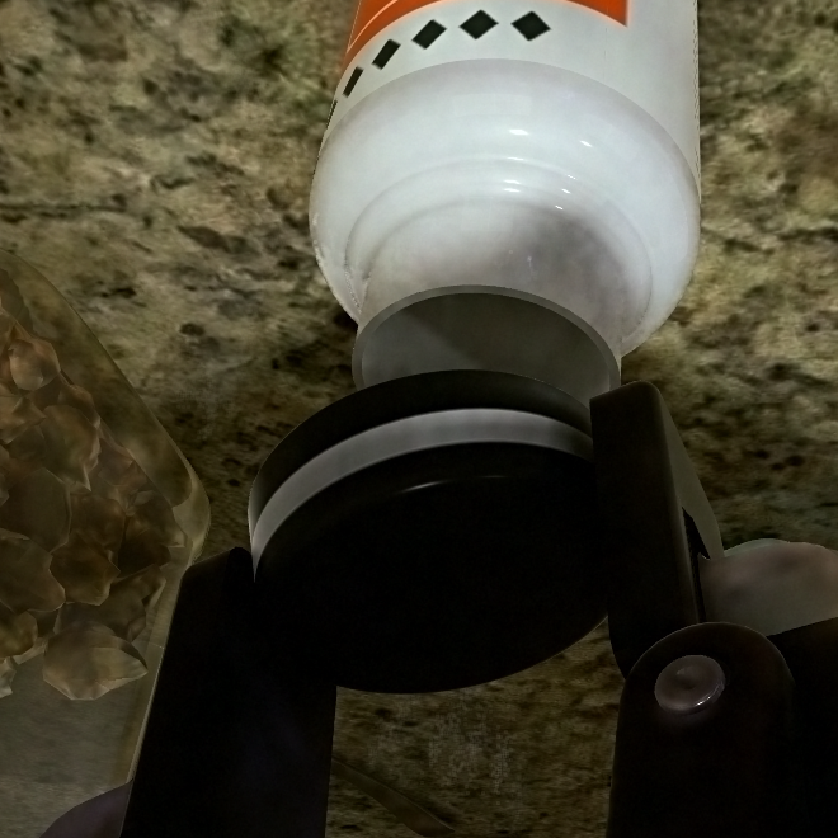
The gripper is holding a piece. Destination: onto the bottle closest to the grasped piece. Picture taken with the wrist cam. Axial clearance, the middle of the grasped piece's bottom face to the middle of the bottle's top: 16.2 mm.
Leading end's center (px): (433, 493)
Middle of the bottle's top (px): (485, 380)
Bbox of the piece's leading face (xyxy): [249, 366, 610, 597]
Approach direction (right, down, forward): [0.09, -0.77, 0.63]
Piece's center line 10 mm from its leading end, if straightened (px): (421, 570)
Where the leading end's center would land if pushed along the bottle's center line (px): (449, 381)
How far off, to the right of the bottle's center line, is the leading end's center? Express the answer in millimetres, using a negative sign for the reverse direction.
-4.2
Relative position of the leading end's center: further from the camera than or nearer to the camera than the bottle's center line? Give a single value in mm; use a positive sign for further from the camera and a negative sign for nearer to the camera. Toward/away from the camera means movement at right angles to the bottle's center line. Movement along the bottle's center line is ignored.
1.0
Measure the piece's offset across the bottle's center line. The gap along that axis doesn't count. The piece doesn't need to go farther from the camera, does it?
No, it doesn't.
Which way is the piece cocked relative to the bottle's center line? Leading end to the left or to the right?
Left
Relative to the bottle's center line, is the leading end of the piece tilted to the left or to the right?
Left
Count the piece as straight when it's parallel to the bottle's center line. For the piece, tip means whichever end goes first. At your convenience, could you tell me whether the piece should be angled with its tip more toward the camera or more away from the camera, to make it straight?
Toward
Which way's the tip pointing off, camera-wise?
Away from the camera.
